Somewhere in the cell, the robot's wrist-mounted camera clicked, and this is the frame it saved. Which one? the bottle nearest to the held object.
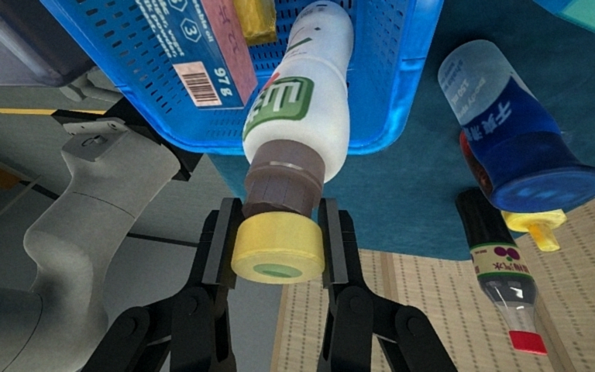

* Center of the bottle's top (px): x=275, y=219
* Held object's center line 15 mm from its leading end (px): x=278, y=264
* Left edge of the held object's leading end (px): x=238, y=229
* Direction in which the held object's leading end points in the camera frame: [-0.01, -0.76, 0.65]
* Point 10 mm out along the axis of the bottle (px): x=270, y=238
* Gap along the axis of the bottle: 5 mm
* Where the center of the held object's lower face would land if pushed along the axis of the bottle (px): x=282, y=223
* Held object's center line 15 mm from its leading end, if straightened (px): x=273, y=265

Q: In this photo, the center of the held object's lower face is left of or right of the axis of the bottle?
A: Right

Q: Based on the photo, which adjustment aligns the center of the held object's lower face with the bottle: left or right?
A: Left

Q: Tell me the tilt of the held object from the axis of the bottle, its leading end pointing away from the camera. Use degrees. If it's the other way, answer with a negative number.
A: 8

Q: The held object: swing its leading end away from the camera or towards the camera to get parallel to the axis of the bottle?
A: Towards

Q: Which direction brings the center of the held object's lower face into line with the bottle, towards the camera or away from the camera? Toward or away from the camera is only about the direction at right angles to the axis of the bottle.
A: Towards

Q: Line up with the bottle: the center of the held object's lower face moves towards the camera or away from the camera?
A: Towards

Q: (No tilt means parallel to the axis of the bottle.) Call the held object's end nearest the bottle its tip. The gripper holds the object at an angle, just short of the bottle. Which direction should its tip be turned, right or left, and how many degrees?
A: Right, 9 degrees
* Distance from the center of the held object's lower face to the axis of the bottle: 5 mm
